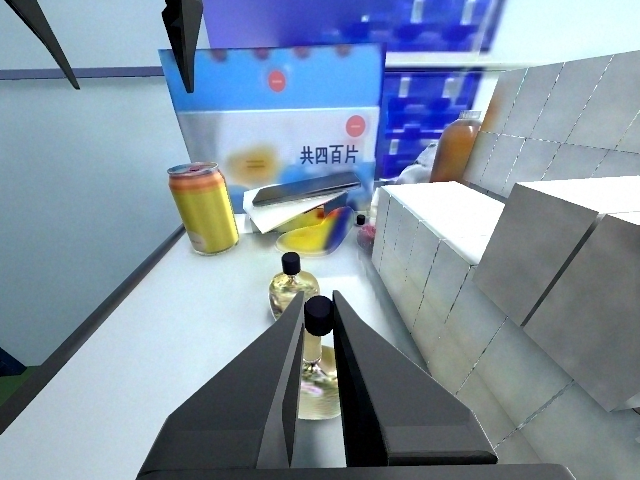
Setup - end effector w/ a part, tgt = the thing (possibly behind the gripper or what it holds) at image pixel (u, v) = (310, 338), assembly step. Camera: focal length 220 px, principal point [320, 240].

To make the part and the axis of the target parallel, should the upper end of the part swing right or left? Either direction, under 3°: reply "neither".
neither
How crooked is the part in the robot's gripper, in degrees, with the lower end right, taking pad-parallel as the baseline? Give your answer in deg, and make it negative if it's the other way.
0
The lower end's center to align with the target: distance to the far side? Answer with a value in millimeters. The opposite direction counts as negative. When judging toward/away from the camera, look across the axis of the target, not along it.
-1.6
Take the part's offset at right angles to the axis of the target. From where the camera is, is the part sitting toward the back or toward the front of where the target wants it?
back
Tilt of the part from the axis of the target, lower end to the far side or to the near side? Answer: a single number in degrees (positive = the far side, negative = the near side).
1
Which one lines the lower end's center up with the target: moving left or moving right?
Left
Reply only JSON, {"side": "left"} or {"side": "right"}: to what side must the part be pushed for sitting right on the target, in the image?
{"side": "left"}
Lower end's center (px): [319, 323]
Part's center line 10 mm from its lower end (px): [319, 310]
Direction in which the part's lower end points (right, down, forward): [0.00, 0.84, 0.55]
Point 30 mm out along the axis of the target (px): [307, 297]
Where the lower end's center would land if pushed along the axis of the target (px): [319, 334]
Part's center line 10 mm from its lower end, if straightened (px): [318, 310]
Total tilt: 2°
